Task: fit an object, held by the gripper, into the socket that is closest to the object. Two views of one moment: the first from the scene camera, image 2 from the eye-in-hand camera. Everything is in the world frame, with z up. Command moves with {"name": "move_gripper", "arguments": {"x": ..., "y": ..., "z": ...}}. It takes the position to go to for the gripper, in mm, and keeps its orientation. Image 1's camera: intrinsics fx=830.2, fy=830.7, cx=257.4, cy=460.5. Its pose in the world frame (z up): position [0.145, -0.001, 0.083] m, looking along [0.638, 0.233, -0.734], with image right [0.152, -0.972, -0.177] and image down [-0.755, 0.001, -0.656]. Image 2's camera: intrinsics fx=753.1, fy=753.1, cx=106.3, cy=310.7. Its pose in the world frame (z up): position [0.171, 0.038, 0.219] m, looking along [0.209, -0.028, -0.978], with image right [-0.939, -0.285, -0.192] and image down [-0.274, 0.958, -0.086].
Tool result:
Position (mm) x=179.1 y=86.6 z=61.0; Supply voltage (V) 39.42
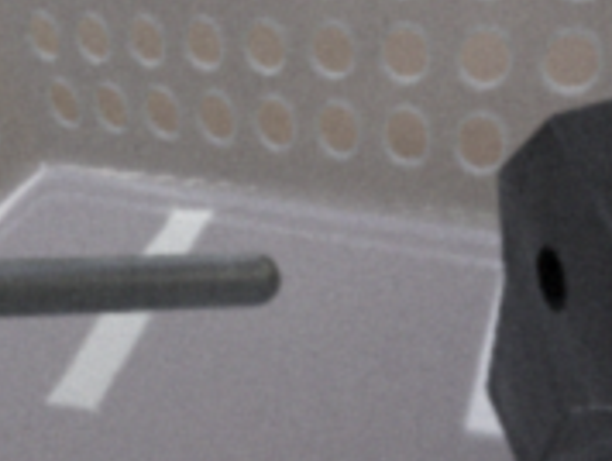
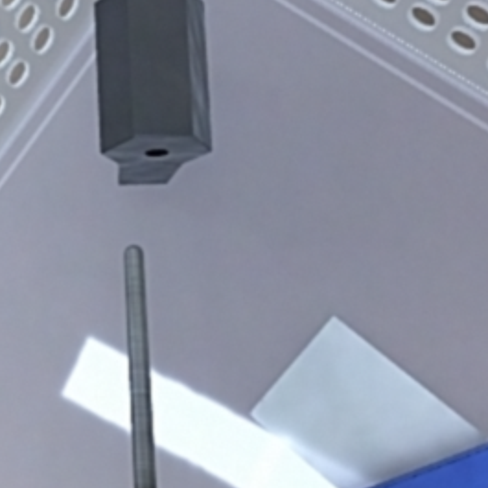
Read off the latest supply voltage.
39.42 V
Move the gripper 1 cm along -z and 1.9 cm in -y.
{"name": "move_gripper", "arguments": {"x": 179.1, "y": 67.6, "z": 51.0}}
